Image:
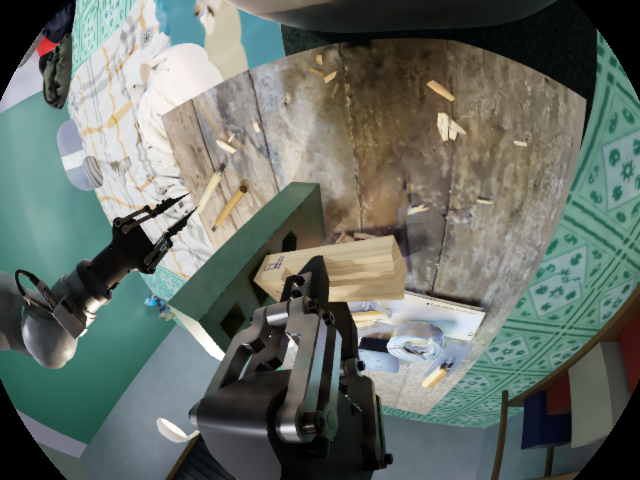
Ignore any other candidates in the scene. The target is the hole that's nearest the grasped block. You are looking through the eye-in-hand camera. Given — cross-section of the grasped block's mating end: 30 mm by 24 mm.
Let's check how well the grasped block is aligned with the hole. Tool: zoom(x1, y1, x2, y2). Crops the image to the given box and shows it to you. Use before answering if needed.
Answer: zoom(210, 180, 410, 380)
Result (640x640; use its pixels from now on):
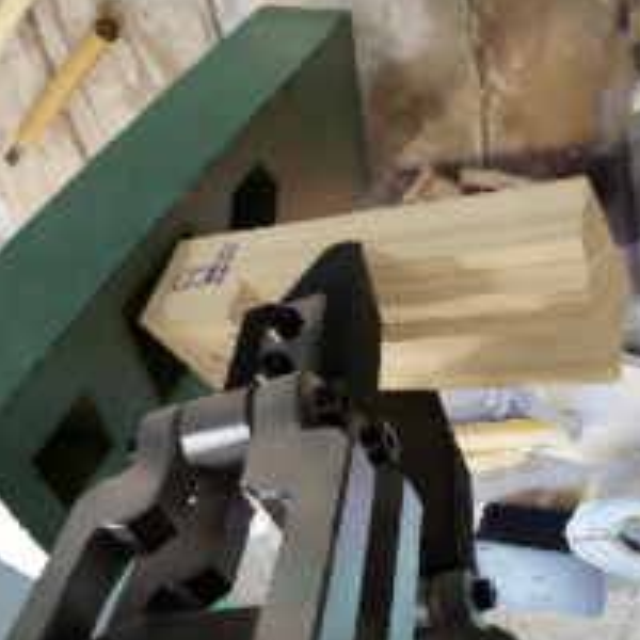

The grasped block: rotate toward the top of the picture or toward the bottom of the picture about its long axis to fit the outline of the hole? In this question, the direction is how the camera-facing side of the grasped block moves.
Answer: Up

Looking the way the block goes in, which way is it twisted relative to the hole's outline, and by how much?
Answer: Counterclockwise, 11°

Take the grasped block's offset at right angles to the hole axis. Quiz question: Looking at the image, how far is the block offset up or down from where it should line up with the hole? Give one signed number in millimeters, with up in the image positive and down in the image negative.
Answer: +2.3 mm

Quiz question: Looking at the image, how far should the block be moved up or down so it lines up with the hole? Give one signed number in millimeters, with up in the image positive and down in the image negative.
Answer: -2.3 mm

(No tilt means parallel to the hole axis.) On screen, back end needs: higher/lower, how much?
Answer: Lower, 13°

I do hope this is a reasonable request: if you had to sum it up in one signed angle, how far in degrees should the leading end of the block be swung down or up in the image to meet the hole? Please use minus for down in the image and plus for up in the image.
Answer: +13°

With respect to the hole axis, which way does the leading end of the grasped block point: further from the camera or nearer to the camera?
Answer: Further

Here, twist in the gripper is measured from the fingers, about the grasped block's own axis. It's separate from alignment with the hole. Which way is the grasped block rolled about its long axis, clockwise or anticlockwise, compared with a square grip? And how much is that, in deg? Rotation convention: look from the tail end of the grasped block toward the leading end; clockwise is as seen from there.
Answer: Anticlockwise, 11°

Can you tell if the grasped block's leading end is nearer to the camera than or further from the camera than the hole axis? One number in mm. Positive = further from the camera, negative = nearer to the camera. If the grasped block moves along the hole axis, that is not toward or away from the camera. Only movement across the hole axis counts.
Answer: -1.1
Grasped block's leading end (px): [198, 317]
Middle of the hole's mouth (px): [174, 319]
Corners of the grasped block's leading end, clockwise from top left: [180, 241], [249, 312], [216, 390], [138, 321]
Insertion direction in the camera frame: [-0.92, -0.15, 0.37]
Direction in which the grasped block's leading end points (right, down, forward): [-0.83, 0.15, 0.54]
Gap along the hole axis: 7.3 mm
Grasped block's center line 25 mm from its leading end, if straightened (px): [287, 340]
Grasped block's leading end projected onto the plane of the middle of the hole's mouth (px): [174, 310]
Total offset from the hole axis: 2.6 mm
